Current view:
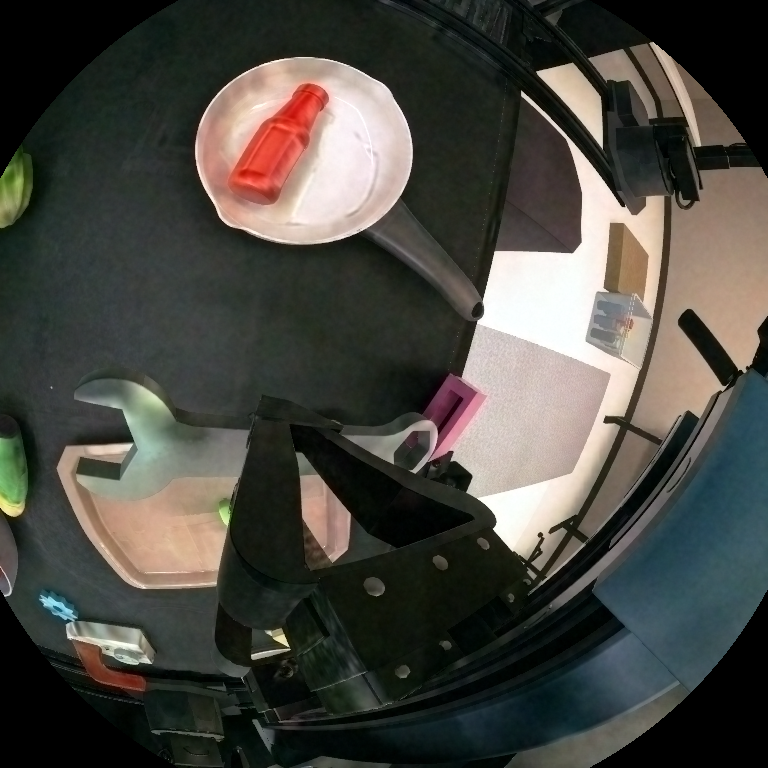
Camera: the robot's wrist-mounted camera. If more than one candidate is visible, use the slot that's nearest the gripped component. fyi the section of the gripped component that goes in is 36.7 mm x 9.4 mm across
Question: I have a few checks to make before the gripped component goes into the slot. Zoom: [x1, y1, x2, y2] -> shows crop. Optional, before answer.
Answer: [180, 280, 520, 620]
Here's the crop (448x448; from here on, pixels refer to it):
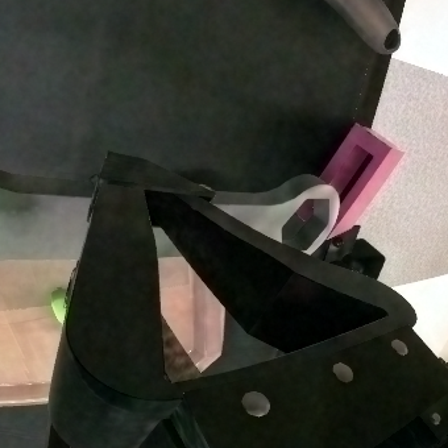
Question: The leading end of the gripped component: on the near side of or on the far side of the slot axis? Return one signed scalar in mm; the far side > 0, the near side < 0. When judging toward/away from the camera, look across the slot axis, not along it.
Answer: 6
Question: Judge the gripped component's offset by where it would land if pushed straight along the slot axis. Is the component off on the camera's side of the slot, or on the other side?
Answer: the other side
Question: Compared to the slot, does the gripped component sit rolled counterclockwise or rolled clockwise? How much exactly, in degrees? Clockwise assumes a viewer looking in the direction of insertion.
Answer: 10 deg counterclockwise
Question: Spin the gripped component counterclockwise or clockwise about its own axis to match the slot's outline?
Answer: clockwise
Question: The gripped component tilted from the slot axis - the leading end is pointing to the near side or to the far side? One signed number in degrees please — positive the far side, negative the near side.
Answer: -16
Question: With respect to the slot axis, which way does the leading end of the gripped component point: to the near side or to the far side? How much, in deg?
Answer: 16 deg to the near side
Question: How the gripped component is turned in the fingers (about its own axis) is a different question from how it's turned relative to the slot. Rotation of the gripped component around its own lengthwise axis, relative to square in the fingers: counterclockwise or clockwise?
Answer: counterclockwise
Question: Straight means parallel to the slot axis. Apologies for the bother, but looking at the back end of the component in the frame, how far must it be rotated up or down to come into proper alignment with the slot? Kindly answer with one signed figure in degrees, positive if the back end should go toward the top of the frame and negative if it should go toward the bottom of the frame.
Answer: -8°
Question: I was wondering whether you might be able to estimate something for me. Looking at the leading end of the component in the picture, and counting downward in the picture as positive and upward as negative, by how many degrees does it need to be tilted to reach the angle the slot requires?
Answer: -8°
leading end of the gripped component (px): x=326, y=219
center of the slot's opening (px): x=342, y=183
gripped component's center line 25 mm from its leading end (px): x=287, y=220
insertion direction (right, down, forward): [0.46, 0.08, 0.88]
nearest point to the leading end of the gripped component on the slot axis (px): x=332, y=184
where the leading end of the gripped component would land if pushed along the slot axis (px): x=337, y=215
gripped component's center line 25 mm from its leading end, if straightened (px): x=304, y=226
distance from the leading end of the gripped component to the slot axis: 15 mm
